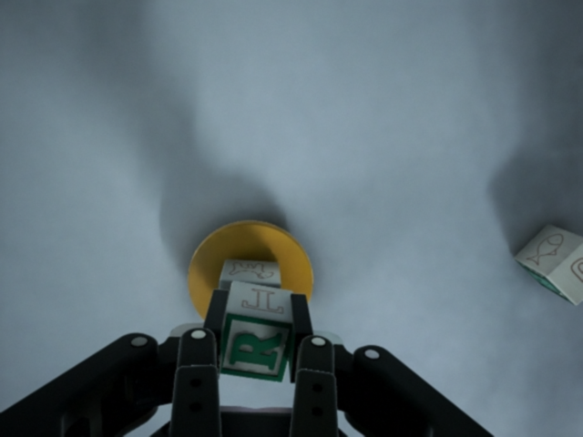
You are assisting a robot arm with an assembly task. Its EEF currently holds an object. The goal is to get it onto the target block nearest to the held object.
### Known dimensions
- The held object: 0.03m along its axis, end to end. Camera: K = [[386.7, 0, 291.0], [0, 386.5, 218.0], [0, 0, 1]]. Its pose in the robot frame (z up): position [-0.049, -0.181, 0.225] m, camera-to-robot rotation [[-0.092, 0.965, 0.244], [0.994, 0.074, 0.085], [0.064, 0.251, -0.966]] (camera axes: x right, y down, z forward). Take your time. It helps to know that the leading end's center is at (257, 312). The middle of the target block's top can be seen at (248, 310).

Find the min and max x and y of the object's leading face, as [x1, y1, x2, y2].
[221, 279, 293, 343]

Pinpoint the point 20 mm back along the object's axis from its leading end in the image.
(256, 335)

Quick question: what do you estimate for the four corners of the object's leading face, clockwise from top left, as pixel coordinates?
(232, 279), (293, 290), (280, 343), (221, 333)

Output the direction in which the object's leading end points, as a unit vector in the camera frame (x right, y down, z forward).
[-0.06, -0.28, 0.96]

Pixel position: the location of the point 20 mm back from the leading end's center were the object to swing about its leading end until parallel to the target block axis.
(256, 334)

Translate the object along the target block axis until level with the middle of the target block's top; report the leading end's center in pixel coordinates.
(257, 311)

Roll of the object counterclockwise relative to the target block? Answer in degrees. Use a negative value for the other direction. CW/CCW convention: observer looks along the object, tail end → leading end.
-7.0

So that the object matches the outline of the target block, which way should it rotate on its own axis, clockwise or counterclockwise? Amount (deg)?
7.0 degrees counterclockwise

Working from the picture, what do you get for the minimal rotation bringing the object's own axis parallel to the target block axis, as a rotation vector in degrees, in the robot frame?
[0, -2, 0]

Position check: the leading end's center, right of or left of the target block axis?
Right

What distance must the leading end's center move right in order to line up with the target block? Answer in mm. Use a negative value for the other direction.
-4

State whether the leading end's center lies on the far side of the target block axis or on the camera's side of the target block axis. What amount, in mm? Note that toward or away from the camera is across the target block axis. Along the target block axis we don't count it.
0 mm

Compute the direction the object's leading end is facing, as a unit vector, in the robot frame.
[-0.03, 0.00, -1.00]

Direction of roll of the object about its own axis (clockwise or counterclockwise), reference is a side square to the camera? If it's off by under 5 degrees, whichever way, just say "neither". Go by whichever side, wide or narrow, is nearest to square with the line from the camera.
Clockwise

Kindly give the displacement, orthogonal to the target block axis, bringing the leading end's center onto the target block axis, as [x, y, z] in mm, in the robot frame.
[-0.4, -4.4, 0.0]

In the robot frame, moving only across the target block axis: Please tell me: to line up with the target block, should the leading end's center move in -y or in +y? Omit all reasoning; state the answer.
-y

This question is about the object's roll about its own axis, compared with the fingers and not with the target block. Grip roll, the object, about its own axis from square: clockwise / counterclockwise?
Clockwise

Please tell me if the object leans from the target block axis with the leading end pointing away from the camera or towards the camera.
Towards

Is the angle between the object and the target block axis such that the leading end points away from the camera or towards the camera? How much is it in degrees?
1.6 degrees towards
